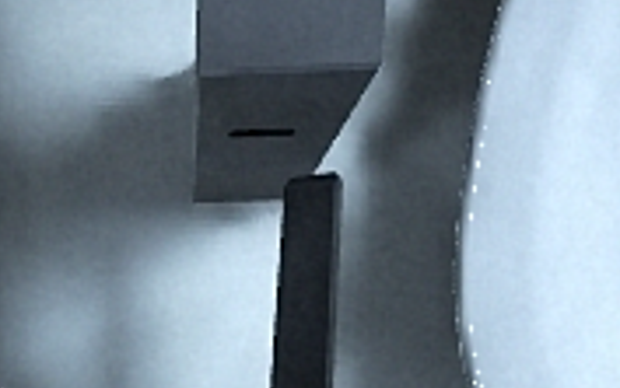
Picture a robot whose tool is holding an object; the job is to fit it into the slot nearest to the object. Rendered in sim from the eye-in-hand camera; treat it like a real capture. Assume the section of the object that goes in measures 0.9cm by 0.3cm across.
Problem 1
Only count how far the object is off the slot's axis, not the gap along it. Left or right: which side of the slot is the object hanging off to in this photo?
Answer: right
